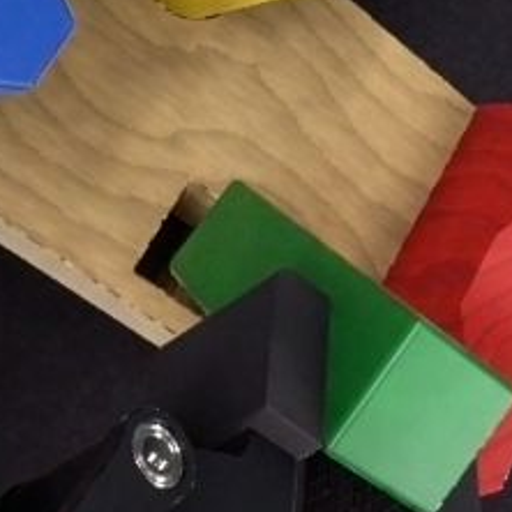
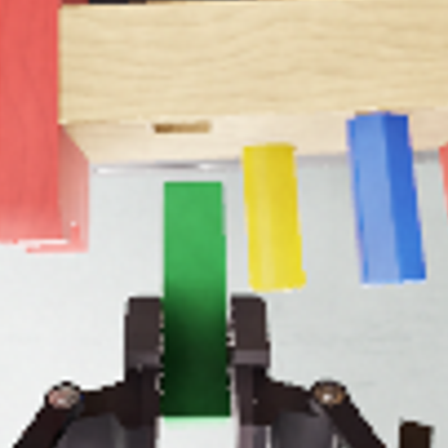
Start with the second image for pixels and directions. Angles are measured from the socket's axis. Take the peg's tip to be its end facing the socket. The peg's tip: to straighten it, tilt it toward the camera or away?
Toward, by 14°.

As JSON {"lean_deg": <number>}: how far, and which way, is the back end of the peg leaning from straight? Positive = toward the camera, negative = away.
{"lean_deg": 14}

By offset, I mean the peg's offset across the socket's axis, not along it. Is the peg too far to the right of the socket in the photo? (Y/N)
Y

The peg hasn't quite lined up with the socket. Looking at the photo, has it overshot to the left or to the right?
It has overshot to the right.

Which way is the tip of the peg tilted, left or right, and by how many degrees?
Right, 2 degrees

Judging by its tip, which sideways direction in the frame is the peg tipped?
Right

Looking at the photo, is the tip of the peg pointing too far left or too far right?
It's pointing too far right.
